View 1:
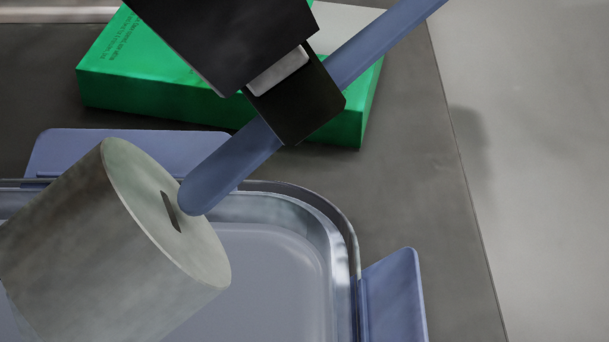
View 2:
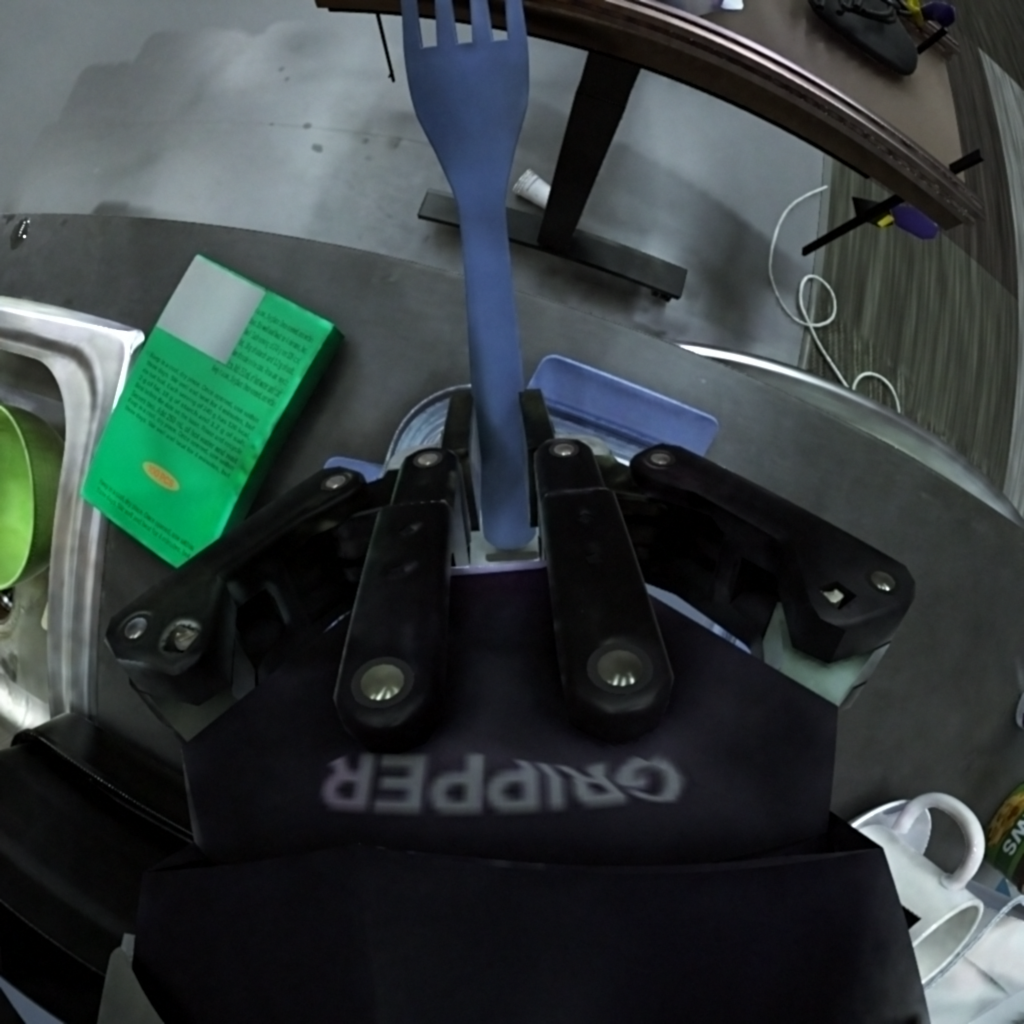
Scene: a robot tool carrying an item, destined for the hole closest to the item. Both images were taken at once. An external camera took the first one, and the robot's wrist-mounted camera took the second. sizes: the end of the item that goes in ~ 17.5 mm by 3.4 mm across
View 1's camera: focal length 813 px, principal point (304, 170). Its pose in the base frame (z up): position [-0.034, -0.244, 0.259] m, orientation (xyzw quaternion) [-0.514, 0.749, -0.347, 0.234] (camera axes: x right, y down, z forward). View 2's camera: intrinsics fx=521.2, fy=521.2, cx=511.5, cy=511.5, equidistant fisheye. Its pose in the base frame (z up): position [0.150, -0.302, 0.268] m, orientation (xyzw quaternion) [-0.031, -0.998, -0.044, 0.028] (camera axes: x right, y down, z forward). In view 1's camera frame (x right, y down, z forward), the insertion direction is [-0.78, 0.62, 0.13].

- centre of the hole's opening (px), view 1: (170, 210)
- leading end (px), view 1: (180, 207)
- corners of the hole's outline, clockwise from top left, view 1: (158, 188), (167, 195), (182, 234), (173, 227)
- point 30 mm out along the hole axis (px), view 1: (248, 147)
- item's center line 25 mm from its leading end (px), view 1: (244, 153)
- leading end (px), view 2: (511, 547)
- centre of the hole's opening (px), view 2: (512, 556)
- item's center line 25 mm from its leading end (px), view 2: (505, 486)
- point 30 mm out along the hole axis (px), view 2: (510, 484)
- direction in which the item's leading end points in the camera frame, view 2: [0.07, 0.78, 0.62]
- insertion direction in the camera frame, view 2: [0.02, 0.78, 0.63]
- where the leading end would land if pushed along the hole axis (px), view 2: (511, 553)
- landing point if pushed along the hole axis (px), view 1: (173, 213)

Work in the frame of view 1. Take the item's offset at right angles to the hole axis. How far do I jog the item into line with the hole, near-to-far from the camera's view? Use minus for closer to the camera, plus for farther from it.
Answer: -1.1 mm

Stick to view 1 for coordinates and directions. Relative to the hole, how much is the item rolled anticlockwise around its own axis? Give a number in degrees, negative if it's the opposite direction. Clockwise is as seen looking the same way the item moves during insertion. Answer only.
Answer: -1

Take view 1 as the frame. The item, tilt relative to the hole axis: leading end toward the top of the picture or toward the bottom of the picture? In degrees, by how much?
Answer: down, 1 degree

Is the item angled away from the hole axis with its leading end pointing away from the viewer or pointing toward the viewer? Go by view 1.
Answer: toward

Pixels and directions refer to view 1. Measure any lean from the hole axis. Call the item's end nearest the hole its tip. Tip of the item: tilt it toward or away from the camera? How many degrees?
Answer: Away, 3°
